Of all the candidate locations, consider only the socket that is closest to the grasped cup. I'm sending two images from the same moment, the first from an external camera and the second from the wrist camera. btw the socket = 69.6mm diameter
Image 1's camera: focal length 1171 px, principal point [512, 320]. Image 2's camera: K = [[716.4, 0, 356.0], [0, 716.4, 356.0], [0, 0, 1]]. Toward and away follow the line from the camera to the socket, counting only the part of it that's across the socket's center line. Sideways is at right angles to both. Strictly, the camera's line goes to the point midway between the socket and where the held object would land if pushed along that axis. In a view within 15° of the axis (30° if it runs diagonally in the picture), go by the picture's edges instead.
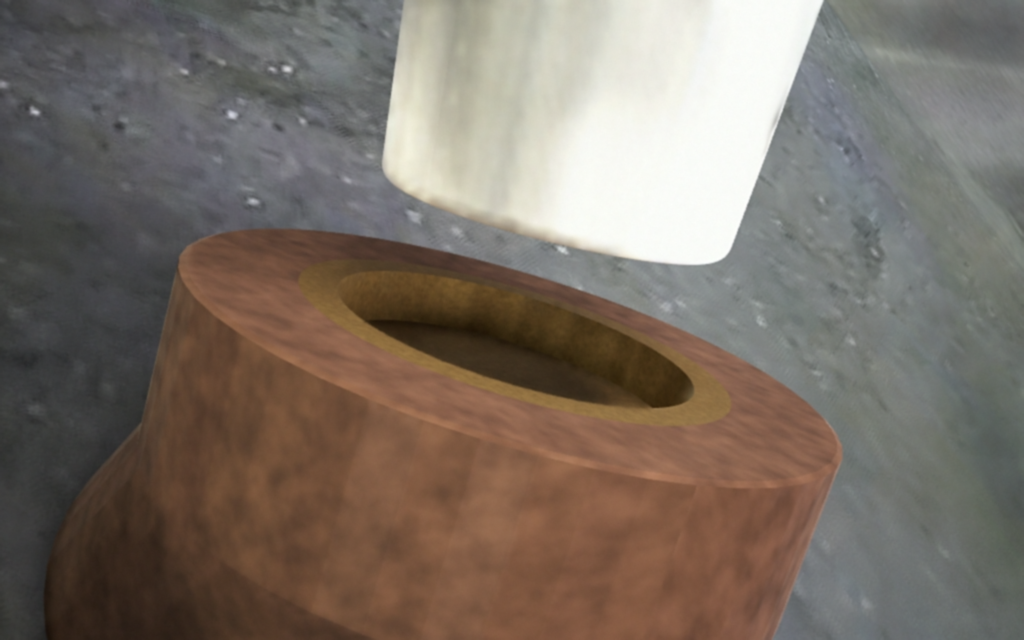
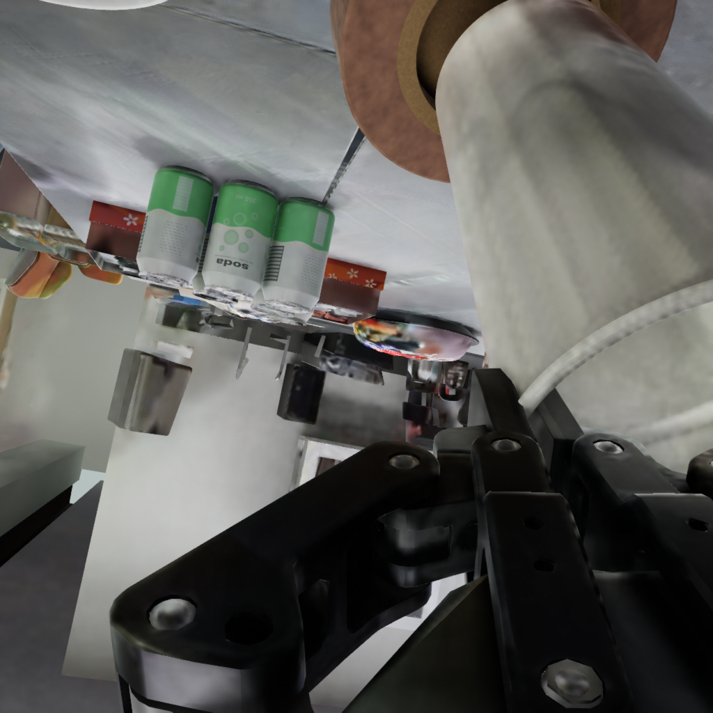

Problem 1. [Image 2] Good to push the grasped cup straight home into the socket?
No. Tilt the grasped cup's rear end 2.8° further from the camera, pivoting on its leading end. Then slide it straight in.

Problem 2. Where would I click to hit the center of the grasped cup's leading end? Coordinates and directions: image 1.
[553, 216]

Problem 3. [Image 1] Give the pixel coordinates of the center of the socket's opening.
[517, 333]

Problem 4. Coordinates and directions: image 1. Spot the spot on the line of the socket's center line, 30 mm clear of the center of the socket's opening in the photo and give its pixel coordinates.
[563, 180]

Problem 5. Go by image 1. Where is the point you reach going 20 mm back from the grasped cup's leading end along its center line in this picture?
[580, 109]

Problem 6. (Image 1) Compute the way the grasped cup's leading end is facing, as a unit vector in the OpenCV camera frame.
[-0.23, 0.94, 0.23]

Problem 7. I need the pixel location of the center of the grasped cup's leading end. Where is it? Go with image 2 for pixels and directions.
[525, 83]

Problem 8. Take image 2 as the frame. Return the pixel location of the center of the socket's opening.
[508, 49]

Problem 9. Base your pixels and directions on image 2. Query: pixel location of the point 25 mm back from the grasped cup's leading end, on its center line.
[545, 122]

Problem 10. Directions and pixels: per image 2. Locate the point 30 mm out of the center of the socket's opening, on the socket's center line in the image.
[530, 94]

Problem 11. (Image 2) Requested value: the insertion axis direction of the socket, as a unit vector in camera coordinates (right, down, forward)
[-0.14, -0.78, 0.60]

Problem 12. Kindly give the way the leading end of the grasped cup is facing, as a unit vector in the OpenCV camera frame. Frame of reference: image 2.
[-0.12, -0.76, 0.64]

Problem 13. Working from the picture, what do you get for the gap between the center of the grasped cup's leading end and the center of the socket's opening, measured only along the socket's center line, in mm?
23

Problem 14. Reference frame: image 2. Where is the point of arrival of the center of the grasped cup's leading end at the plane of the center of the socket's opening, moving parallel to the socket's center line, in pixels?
[508, 49]

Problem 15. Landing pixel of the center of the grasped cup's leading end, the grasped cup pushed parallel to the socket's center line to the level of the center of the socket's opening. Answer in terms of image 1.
[517, 333]

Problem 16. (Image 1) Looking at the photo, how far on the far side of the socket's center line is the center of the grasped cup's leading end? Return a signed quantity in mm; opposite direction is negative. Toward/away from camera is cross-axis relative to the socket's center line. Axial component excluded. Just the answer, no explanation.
0
